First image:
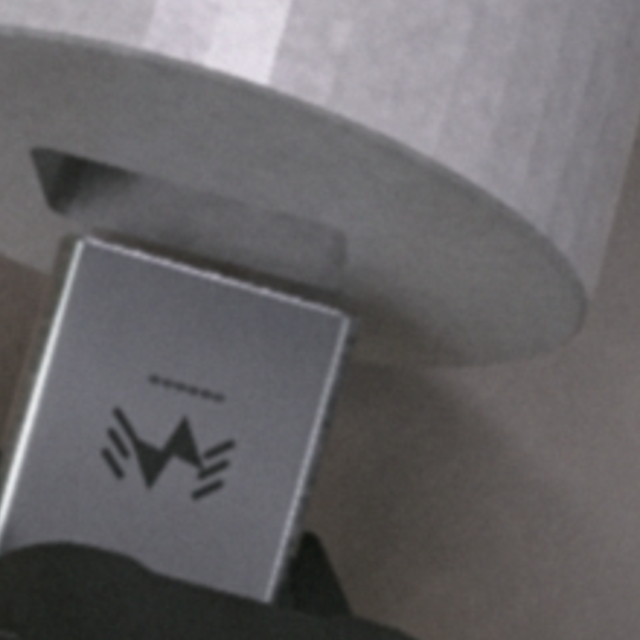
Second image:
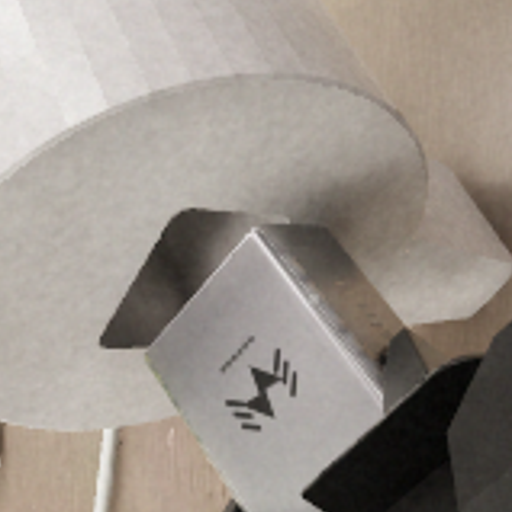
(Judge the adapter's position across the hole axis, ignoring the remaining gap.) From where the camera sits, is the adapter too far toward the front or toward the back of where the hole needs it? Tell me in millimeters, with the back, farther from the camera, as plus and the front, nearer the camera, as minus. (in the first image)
+6 mm
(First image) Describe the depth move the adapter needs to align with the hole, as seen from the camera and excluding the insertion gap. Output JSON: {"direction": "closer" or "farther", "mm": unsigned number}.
{"direction": "closer", "mm": 6}
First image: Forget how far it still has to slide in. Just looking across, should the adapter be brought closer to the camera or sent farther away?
closer
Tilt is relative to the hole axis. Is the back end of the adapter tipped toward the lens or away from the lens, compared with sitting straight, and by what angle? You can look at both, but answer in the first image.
Away from the lens, 13.8°
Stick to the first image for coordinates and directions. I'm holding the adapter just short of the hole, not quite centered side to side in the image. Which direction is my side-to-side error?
Rightward.
